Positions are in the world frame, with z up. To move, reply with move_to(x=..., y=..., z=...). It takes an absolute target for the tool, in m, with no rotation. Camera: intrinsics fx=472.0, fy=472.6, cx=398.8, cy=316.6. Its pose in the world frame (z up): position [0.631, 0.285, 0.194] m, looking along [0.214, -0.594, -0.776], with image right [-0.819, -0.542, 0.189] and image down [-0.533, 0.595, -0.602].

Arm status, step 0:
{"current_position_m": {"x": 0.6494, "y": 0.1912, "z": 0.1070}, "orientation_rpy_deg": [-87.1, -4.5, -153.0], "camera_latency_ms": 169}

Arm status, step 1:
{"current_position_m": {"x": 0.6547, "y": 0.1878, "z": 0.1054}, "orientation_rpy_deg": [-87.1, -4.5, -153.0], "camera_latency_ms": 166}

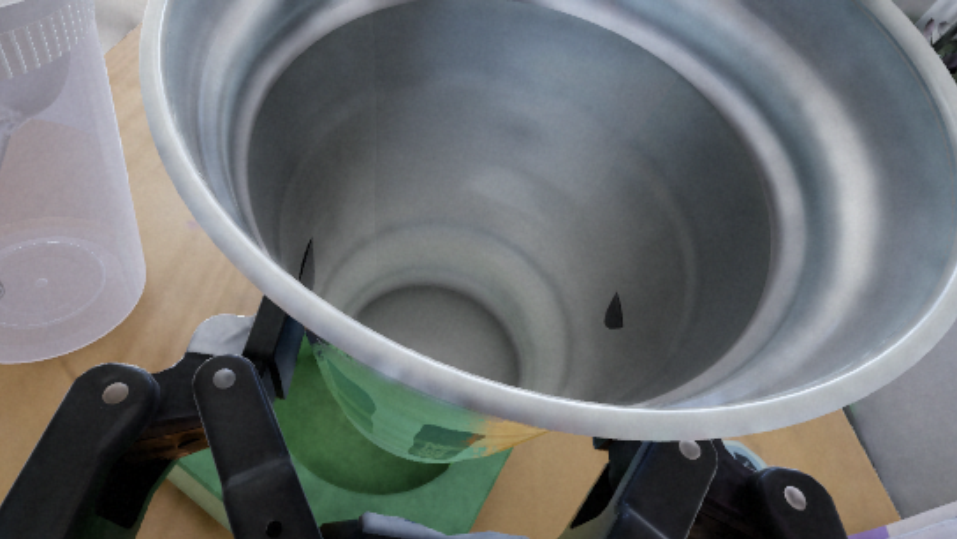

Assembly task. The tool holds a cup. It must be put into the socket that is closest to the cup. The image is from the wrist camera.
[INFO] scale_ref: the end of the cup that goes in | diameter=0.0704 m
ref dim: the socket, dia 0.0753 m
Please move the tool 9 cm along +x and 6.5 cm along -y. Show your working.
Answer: Now at {"x": 0.6547, "y": 0.1878, "z": 0.1054}
Move by {"x": 0.0900, "y": -0.0650, "z": 0.0000}
x: 0.6547 + 0.0900 = 0.7447
y: 0.1878 - 0.0650 = 0.1228
z: 0.1054 + 0.0000 = 0.1054
Answer: move_to(x=0.7447, y=0.1228, z=0.1054)
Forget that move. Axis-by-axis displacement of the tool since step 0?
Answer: {"x": 0.0053, "y": -0.0034, "z": -0.0016}
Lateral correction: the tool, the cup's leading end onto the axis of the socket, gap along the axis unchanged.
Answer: move_to(x=0.6665, y=0.1989, z=0.1054)
